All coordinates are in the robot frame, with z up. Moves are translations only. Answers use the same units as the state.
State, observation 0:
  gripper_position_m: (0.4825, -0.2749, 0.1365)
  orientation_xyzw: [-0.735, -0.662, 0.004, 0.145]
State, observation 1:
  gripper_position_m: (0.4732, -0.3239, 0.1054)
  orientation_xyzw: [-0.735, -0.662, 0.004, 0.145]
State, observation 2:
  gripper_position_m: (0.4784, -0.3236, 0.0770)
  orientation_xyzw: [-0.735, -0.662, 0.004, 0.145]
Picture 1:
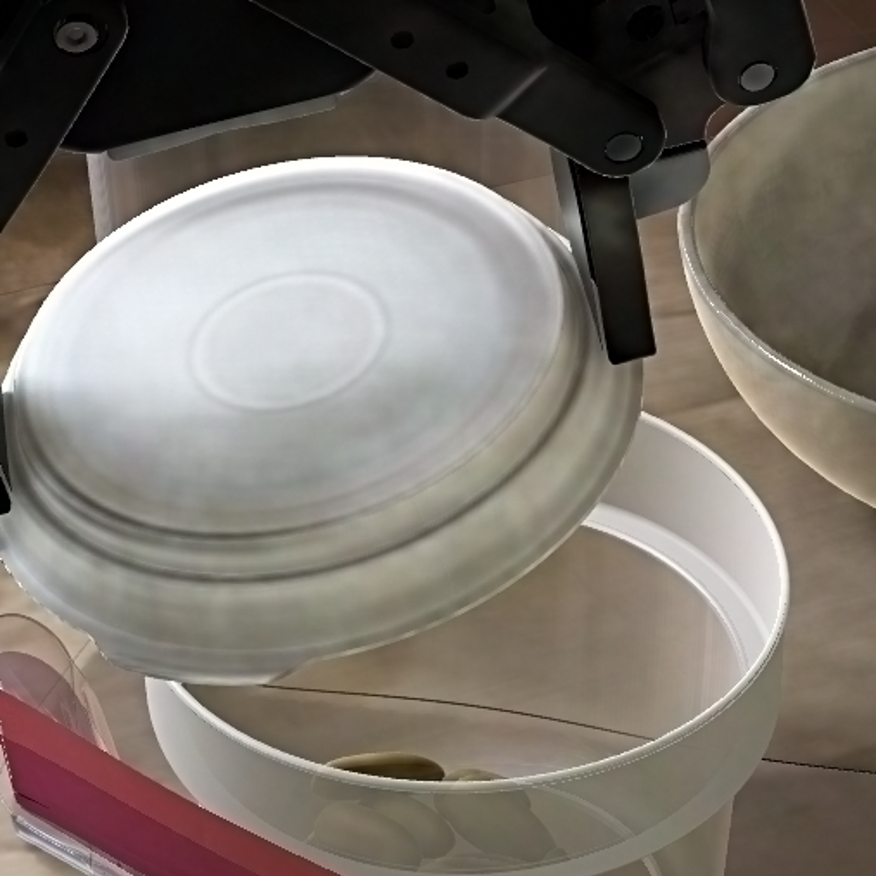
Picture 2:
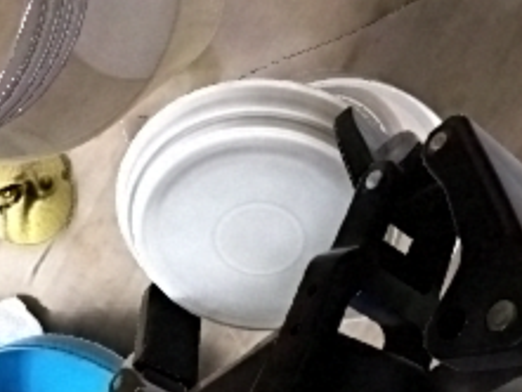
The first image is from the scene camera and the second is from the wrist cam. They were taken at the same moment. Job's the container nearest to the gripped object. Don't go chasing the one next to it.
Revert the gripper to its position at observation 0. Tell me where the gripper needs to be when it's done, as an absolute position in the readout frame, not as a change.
(0.4825, -0.2749, 0.1365)
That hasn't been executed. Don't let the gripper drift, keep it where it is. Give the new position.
(0.4784, -0.3236, 0.0770)
